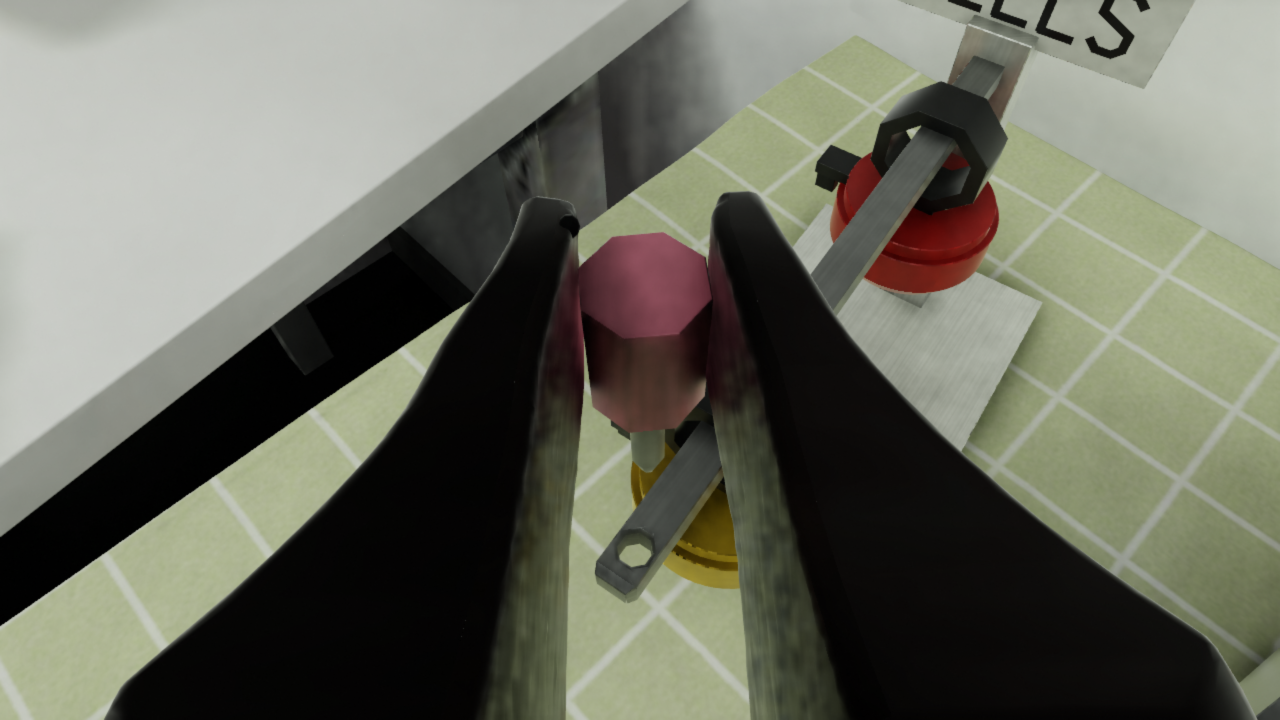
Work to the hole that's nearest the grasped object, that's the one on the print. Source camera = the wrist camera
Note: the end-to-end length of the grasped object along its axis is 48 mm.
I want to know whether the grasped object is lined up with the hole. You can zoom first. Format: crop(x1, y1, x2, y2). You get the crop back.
crop(510, 340, 760, 590)
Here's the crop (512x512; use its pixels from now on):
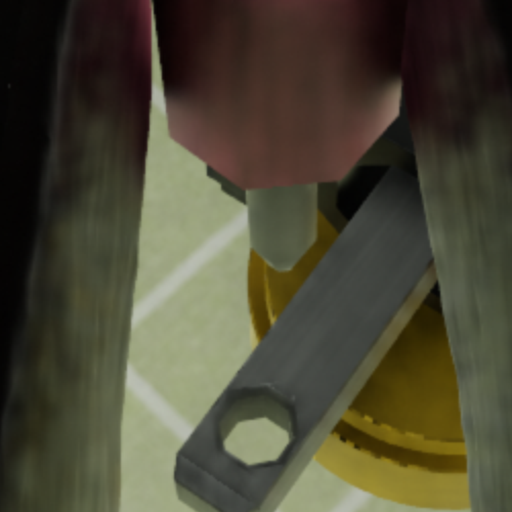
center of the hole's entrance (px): (255, 426)
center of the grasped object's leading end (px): (282, 260)
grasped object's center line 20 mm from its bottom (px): (280, 133)
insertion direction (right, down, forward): [0.02, 0.55, 0.83]
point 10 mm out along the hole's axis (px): (253, 383)
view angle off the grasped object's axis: 26 deg
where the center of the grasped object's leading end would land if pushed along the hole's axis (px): (285, 391)
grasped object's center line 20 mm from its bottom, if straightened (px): (280, 130)
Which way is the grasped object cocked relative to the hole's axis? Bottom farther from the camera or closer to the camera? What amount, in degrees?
1 deg farther
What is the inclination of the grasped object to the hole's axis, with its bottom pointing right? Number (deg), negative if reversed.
0
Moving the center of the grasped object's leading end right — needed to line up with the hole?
no
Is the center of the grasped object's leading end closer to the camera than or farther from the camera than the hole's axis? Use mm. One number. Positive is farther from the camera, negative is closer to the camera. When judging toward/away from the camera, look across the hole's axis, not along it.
3.3
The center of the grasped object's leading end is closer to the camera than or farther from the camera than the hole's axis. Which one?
farther
